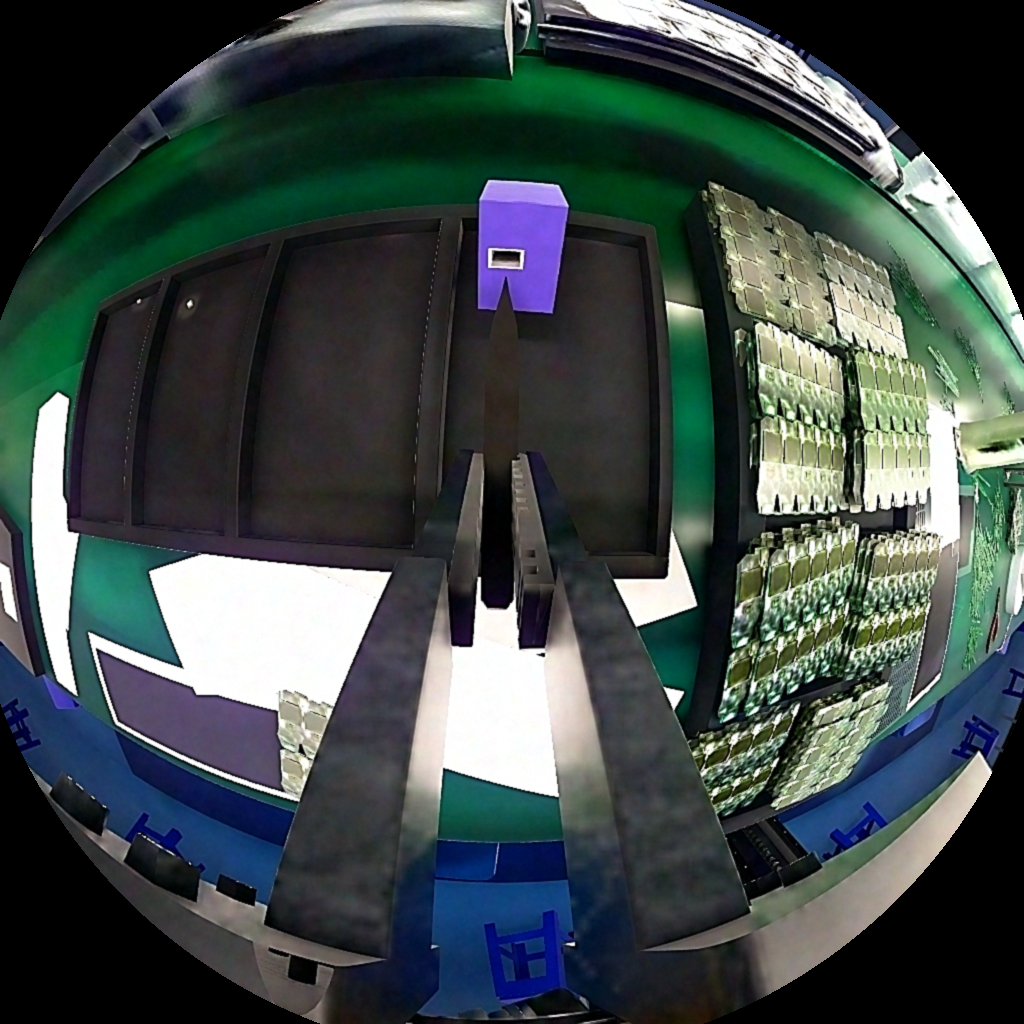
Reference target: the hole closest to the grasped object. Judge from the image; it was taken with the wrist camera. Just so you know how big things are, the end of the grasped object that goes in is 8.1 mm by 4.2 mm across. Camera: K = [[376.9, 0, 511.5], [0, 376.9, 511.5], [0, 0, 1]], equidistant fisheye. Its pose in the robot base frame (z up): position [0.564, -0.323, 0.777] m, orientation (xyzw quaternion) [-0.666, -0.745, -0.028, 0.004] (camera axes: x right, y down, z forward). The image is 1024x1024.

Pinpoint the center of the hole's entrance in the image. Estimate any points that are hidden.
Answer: (505, 258)

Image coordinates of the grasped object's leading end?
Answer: (505, 278)

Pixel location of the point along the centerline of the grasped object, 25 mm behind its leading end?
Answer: (503, 313)

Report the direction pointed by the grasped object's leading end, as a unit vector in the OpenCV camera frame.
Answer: [0.02, -0.91, 0.41]

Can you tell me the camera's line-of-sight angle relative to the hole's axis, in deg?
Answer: 22

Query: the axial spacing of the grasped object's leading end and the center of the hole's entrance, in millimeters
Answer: 2.7

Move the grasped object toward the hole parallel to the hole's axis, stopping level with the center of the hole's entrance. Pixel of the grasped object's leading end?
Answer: (506, 275)

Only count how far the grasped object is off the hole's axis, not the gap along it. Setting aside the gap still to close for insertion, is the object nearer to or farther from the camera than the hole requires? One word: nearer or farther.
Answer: farther

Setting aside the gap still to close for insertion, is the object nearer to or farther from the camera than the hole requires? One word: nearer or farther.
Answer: farther

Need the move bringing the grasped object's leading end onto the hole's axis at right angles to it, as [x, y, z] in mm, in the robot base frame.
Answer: [-3.9, -0.7, 6.4]

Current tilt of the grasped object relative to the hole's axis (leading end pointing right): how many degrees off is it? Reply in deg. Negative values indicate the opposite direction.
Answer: -1

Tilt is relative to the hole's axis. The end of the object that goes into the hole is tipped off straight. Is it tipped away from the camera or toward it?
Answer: toward

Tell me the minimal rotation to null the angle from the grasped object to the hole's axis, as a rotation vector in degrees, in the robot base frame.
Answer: [1, -5, 0]
